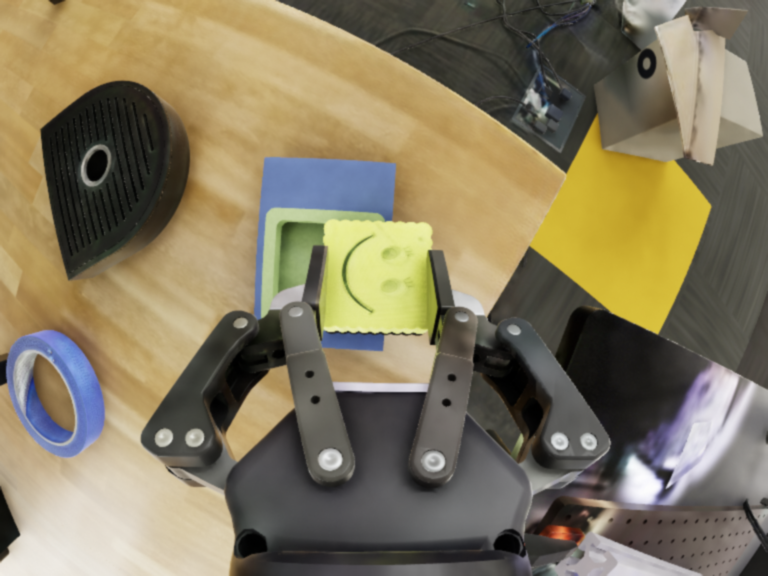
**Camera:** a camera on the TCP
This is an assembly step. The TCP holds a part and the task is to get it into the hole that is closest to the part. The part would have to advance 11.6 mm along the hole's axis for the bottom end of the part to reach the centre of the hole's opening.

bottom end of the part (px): (375, 284)
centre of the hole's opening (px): (321, 270)
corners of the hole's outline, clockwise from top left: (276, 219), (373, 224), (366, 321), (272, 315)
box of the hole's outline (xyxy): [272, 219, 373, 321]
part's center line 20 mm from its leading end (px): (377, 272)
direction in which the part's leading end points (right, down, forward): [-0.05, 0.25, 0.97]
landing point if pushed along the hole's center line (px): (375, 282)
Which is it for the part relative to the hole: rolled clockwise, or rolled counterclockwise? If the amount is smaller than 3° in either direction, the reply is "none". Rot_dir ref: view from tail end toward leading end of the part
none
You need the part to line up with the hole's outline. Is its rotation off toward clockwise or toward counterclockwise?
It's off toward counterclockwise.
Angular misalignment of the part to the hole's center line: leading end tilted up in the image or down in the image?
down
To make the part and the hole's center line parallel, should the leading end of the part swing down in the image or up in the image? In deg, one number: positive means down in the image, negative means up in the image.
-20
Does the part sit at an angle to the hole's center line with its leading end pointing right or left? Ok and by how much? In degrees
0°
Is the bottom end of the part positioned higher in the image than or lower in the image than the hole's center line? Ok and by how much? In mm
lower, 6.6 mm
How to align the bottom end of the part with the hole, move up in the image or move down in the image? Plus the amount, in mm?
up, 6.6 mm
